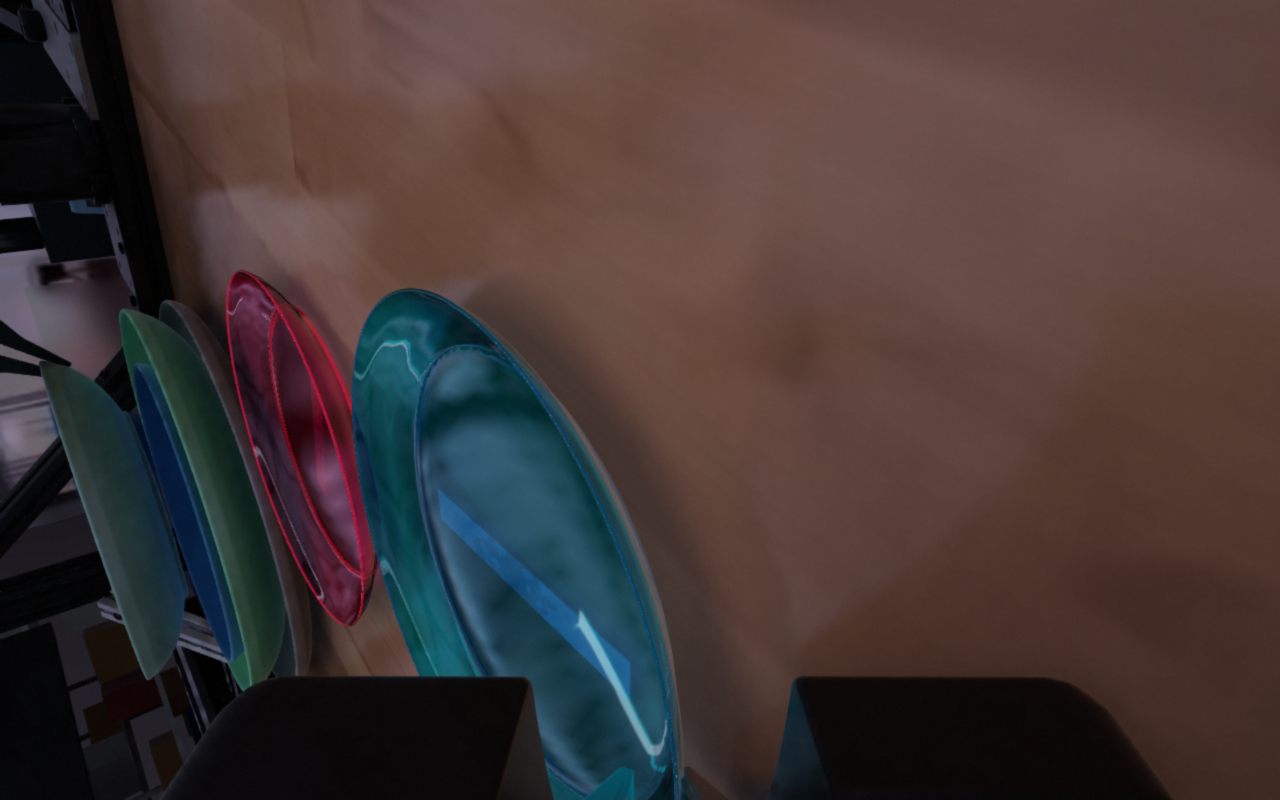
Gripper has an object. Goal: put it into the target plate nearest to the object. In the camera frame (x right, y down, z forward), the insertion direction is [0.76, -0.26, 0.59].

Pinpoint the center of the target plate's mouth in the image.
[181, 514]
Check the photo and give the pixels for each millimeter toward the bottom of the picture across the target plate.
1.6
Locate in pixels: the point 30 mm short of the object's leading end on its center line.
[102, 520]
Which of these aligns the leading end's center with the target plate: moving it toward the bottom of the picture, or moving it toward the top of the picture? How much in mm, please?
Down, 10.7 mm
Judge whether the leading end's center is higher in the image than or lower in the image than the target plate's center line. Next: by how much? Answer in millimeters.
Higher, 10.7 mm
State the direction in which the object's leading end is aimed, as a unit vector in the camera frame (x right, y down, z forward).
[0.77, -0.26, 0.58]
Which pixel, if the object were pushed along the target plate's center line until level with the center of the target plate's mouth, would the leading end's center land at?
[177, 498]
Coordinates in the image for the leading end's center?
[159, 503]
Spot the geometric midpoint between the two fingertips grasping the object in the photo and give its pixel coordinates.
[67, 370]
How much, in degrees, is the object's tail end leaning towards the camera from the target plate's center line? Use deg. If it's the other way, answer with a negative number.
-1
